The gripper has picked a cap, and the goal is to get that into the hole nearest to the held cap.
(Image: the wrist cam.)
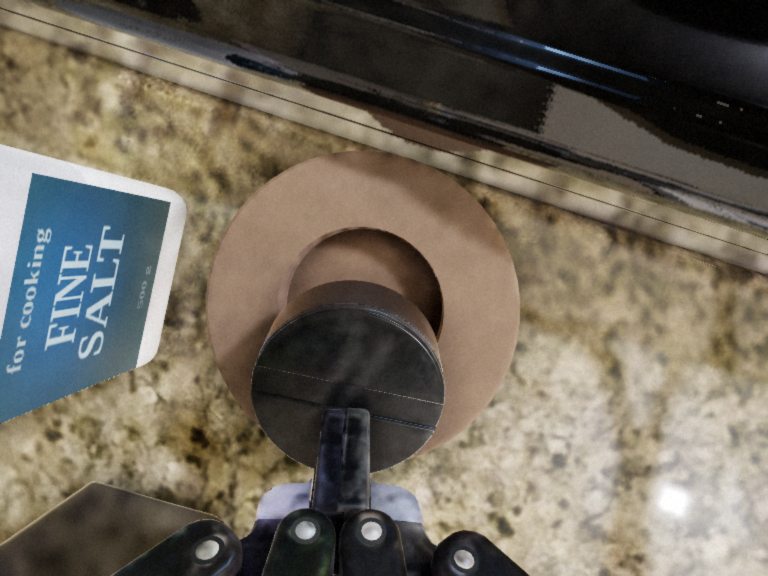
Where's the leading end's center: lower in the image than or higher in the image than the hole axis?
lower

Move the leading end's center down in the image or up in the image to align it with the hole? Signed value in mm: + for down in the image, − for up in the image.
-14.8

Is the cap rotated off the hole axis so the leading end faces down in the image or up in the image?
up

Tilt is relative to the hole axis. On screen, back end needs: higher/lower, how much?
Higher, 18°

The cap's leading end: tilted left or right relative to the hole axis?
left

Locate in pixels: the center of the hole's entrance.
[359, 311]

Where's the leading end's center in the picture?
[352, 360]

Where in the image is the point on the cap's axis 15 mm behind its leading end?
[349, 385]

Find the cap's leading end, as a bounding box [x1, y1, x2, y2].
[266, 279, 438, 431]

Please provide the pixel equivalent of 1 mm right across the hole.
3.0

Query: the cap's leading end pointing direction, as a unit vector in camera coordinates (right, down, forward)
[0.01, -0.37, 0.93]

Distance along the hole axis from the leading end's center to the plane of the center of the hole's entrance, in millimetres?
Can't tell exactly when looking along the axis: probably 0 to 16 mm. A look from the side would help.

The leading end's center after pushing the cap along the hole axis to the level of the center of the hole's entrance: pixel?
[355, 354]

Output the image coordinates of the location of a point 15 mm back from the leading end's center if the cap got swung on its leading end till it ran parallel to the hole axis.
[345, 370]
